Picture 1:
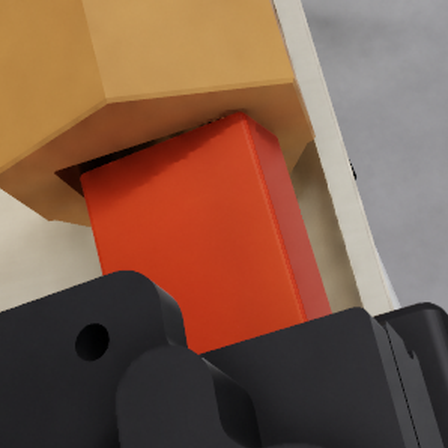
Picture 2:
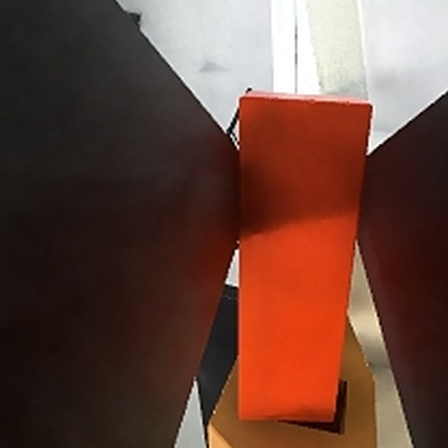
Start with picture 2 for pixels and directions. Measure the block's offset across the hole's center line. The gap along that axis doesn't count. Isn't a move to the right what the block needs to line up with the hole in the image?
Yes
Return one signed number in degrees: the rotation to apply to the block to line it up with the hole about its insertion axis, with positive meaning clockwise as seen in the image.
11
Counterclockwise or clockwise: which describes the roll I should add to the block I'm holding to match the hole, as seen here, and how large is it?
Clockwise, 11°.
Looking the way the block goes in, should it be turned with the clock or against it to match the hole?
With it
